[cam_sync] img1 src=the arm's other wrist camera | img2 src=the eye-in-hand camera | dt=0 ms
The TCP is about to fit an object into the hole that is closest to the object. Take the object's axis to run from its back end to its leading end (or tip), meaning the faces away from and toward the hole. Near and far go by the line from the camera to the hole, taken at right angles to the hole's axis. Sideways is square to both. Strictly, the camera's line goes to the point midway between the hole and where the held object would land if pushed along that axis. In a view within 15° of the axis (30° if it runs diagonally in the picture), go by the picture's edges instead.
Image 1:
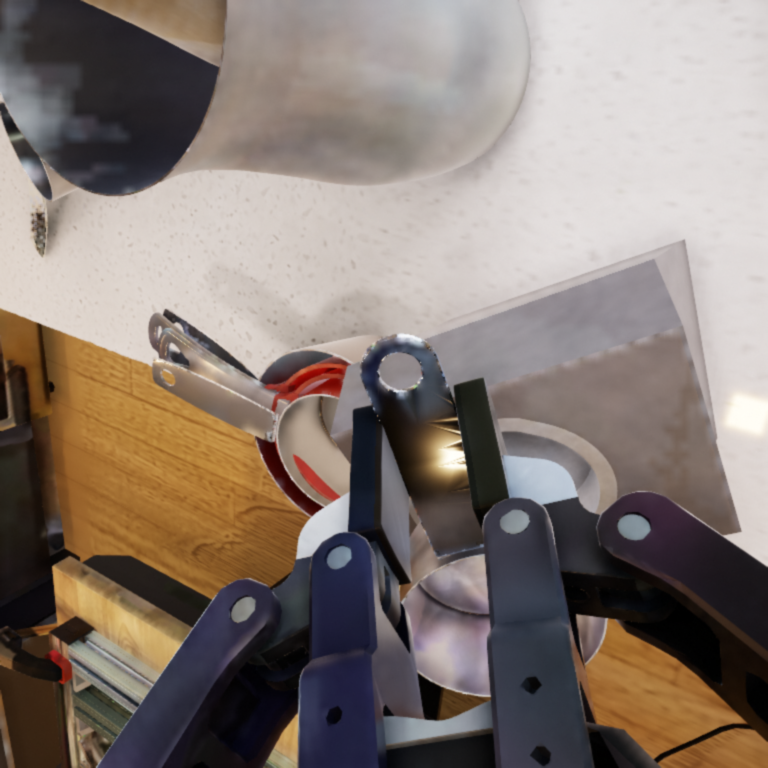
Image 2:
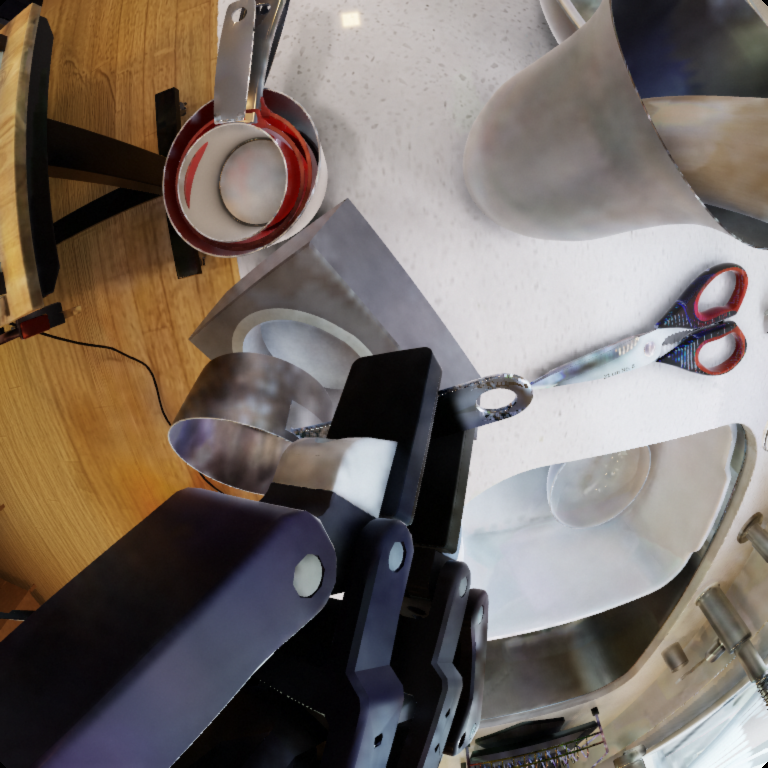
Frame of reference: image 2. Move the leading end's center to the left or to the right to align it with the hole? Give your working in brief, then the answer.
Leading end at (265, 398), hole at (305, 374)
Gap along the axis ≈ 17.5 mm
Pushed straight in, it lands at (283, 364)
Its miss has a component of 23.4 px to the left
Scale that way ≈ 2.51 px/mm
Offset = 23.4 / 2.51 = 9.3 mm
Answer: Right
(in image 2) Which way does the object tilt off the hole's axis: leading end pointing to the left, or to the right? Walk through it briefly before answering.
Leading end at (265, 398)
20 mm back along its center line: (251, 445)
If it were straight, that would be at (242, 442)
The difference has a component of 9.1 px to the right
At about 2.91 px/mm, that's 9.1 / 2.91 = 3.1 mm
Its back end leans asin(3.1 / 20) = 9° that way, so its leading end points to the left
Answer: Left
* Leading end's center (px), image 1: (490, 556)
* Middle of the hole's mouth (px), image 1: (507, 497)
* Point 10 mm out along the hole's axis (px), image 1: (509, 521)
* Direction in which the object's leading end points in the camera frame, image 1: [0.05, -0.49, 0.87]
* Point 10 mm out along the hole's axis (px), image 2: (295, 393)
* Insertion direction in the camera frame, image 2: [0.23, -0.74, 0.63]
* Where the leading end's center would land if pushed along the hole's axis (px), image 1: (489, 512)
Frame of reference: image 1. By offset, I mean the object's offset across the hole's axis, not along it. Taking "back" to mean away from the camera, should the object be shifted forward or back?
forward
